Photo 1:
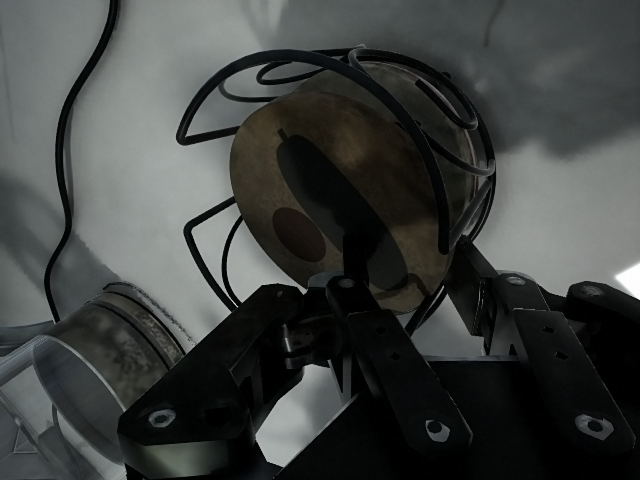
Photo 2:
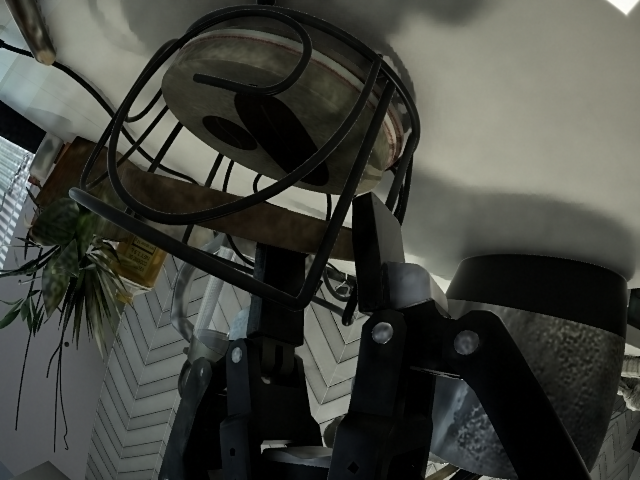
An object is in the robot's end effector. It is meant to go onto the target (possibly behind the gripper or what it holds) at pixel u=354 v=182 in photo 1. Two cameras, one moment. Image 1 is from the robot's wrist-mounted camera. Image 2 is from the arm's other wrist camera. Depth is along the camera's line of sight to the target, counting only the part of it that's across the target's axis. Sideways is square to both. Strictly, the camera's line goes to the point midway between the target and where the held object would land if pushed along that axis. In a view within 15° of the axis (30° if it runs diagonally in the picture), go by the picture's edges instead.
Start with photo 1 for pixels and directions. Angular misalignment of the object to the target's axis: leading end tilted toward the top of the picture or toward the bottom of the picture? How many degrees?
up, 7°
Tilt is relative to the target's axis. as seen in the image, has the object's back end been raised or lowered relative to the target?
it's been lowered.
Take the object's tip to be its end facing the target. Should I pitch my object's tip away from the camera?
Yes.
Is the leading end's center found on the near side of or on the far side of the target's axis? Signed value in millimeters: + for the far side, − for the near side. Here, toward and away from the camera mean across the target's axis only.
-1.3
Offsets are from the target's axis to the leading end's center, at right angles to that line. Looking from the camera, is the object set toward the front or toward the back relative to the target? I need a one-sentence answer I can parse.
It is set toward the front.
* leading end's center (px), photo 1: (337,209)
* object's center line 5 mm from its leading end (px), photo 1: (330,216)
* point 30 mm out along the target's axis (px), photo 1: (322,205)
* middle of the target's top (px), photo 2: (265,141)
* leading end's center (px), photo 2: (250,200)
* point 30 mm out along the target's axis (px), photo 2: (234,206)
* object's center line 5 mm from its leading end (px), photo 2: (247,213)
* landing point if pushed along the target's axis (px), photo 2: (277,144)
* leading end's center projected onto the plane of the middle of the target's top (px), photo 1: (363,189)
